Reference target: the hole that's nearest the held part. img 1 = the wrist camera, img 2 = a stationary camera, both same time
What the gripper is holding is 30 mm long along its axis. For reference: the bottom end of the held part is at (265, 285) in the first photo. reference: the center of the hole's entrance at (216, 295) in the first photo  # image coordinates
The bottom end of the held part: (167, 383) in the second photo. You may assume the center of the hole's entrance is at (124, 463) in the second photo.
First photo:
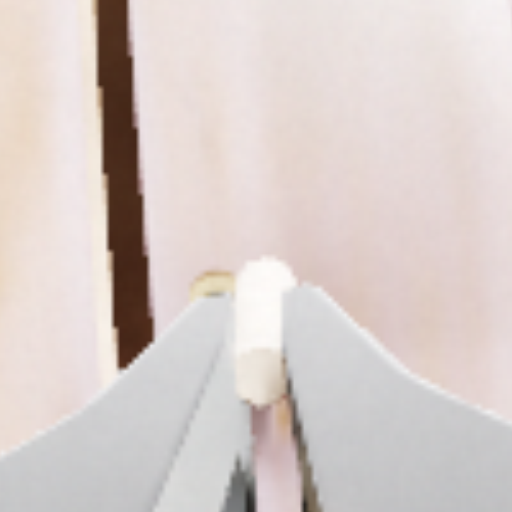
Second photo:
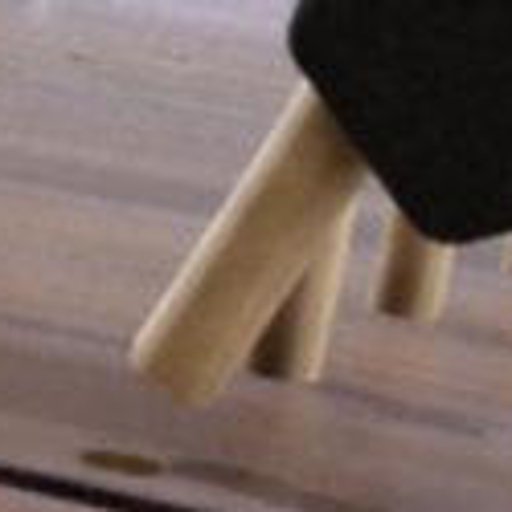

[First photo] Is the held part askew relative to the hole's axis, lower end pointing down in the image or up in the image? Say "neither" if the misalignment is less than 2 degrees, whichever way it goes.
up

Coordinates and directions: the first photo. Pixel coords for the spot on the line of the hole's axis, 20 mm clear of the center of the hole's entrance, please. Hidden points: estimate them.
(211, 256)

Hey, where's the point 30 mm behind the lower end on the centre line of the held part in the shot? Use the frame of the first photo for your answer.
(261, 375)

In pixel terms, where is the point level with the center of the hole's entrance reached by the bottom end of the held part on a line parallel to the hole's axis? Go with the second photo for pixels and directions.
(153, 452)

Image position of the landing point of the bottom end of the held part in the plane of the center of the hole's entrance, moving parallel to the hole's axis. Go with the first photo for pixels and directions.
(265, 292)
